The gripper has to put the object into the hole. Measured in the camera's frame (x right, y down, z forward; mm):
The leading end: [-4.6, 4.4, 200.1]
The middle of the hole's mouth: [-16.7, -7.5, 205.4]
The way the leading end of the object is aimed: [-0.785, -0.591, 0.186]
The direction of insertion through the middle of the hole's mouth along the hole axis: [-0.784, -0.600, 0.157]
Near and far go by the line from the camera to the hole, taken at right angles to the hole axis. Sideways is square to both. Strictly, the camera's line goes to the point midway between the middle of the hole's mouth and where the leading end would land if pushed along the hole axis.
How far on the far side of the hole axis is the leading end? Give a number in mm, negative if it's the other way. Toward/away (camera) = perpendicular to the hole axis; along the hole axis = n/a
-3
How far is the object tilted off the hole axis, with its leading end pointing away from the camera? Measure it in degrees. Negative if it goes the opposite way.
2
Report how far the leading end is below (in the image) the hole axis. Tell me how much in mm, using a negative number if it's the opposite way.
2
